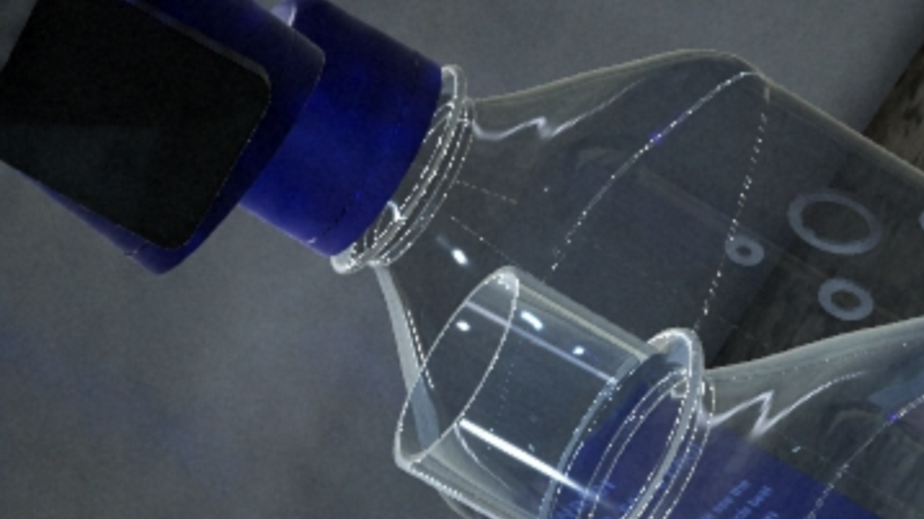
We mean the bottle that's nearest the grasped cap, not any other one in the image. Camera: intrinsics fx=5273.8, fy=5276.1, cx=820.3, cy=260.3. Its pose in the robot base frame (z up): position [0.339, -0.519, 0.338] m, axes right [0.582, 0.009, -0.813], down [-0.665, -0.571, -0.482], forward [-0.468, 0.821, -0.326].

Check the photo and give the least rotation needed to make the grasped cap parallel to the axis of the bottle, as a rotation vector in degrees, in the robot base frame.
[6, -4, 0]
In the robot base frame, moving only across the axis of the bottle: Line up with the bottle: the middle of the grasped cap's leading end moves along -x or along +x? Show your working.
Move toward the bottom of the picture ≈ 7.4 mm, along [-0.84, -0.54, 0.00]
Move to the far side ≈ -8.0 mm, along [-0.54, 0.84, 0.00]
x: 7.4 × -0.84 + -8.0 × -0.54 = -1.9 mm
So: -x
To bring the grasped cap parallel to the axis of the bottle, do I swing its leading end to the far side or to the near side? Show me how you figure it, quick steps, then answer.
If it were straight, the grasped cap would be seen about 77° from end-on
It's seen about 80° from end-on
Its tail end leans 80 - 77 = 3° to the far side, so its leading end points to the near side
So: Far side
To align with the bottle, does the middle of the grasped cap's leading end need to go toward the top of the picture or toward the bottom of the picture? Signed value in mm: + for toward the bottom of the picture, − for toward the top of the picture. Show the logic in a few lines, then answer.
Leading end at [239, 163], bottle at [457, 366]
Gap along the axis ≈ 30.5 mm
Pushed straight on, it lands at [473, 298]
Its miss has a component of 67.6 px toward the top of the picture
Scale that way ≈ 9.13 px/mm
Offset = 67.6 / 9.13 = 7.4 mm
So: 7.4
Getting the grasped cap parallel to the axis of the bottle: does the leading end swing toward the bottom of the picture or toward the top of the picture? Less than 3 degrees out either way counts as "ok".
Up
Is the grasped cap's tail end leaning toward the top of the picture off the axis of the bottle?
Yes
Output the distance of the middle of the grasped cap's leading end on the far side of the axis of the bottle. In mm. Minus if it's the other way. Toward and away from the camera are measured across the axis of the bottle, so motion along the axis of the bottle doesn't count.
8.0
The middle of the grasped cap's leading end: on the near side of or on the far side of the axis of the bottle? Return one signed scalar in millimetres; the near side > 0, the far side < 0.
-8.0
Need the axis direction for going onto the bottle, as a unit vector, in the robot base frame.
[0.00, 0.00, -1.00]
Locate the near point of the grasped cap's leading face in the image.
[261, 174]
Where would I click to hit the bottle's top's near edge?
[485, 383]
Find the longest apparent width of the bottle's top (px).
233 px
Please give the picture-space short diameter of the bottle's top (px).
65 px
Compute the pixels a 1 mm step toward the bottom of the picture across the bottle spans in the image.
9.2
